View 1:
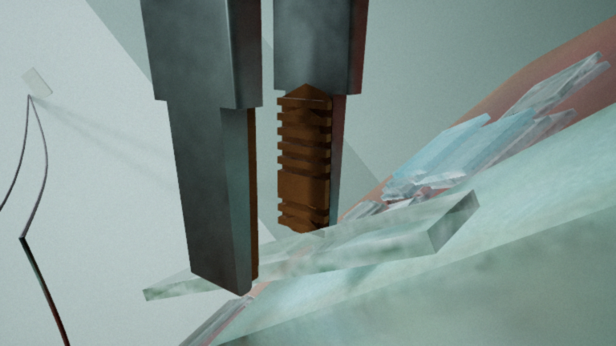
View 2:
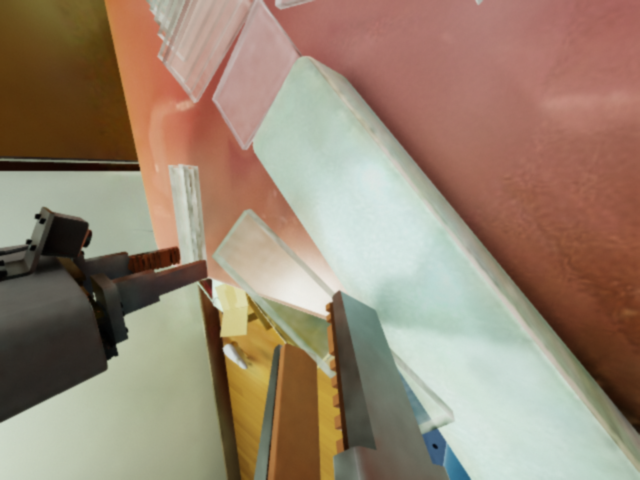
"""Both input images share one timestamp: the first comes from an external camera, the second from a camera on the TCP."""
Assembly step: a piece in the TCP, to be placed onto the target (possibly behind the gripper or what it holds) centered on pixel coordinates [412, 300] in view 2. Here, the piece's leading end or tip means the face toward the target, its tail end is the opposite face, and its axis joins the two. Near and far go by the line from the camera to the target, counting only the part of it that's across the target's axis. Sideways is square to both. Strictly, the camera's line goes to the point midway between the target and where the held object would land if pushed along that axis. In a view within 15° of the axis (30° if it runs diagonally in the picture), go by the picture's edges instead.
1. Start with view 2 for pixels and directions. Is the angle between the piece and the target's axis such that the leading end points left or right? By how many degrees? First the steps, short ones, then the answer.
Leading end at x=325, y=325
10 mm back along its center line: x=316, y=343
If it were straight, that would be at x=308, y=340
The difference has a component of 8.2 px right
At about 3.15 px/mm, that's 8.2 / 3.15 = 2.6 mm
Its tail end leans asin(2.6 / 10) = 15° that way, so its leading end points left
Final answer: Left, 15 degrees
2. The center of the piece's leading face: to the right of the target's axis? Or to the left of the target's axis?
Left
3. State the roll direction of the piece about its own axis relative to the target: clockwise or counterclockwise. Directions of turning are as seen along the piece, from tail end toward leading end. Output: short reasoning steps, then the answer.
Across its leading end, its midline runs from x=233, y=232 to x=422, y=423
Matched to the target, that would run from x=240, y=224 to x=411, y=427
So it's rolled about 6° counterclockwise
Final answer: Counterclockwise
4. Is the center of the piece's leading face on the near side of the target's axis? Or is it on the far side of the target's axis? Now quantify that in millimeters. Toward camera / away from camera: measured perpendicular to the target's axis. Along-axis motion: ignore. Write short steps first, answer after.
View 2: leading end at x=325, y=325, target at x=412, y=300
View 1: leading end at x=277, y=264, target at x=383, y=245
Let g be the gap along the axis, d the offset away from view 2's camera, and s the offset to the right in view 2
s ≈ -14.8 mm
In view 2 it looks 25.7 mm out along the axis: 0.51 g + 0.85 d + 0.14 s = 25.7
In view 1 it looks 12.4 mm out along the axis: 0.97 g - 0.21 d - 0.12 s = 12.4
Solving: g = 16.0 mm, d = 23.1 mm
Final answer: Far side, 23.1 mm
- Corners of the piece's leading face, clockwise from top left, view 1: x=146, y=301, x=210, y=268, x=480, y=206, x=437, y=253
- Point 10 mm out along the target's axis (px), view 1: x=361, y=217
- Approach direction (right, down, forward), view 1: [0.62, 0.78, -0.01]
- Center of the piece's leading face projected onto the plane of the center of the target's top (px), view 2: x=347, y=306
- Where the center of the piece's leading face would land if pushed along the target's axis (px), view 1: x=317, y=313
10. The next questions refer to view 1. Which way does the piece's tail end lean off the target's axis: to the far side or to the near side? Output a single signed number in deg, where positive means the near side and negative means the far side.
+1
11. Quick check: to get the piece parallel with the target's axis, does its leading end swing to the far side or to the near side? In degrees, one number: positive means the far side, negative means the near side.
-1
